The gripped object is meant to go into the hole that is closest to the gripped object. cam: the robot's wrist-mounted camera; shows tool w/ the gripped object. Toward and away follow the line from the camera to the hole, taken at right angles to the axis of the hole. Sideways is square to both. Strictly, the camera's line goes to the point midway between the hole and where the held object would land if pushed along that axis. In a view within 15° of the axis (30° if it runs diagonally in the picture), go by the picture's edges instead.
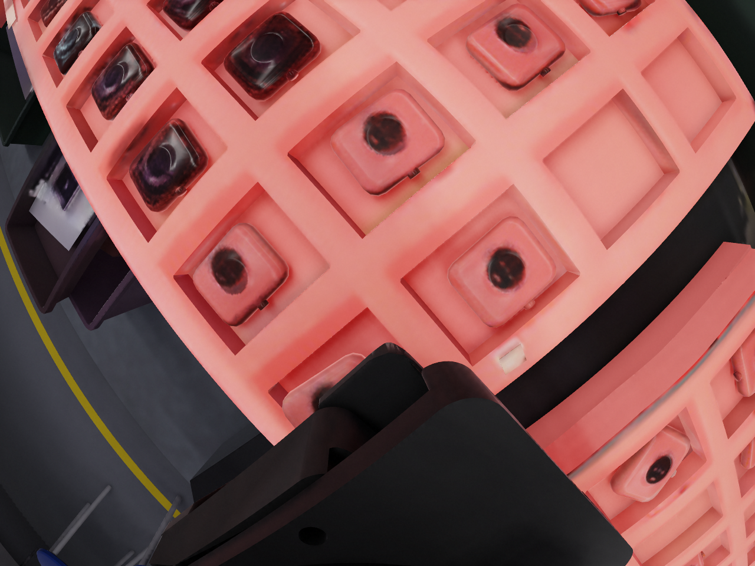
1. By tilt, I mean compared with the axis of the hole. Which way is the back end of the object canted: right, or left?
It's canted right.
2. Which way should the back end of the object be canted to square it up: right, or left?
It should be canted left.
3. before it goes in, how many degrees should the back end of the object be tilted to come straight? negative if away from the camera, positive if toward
-5°
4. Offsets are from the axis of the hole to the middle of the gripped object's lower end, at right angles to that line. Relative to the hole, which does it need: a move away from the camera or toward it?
toward
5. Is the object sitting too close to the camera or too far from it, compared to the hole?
Too far
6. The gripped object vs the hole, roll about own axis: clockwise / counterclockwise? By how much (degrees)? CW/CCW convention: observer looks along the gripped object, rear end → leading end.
Clockwise, 6°
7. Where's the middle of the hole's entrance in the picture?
(350, 392)
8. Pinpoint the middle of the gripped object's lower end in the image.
(342, 405)
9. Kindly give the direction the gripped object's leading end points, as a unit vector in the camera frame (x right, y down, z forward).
[-0.01, -0.07, 1.00]
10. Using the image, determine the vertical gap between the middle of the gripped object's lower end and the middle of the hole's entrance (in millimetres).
8.7 mm
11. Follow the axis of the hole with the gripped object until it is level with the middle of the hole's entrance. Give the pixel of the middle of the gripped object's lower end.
(345, 396)
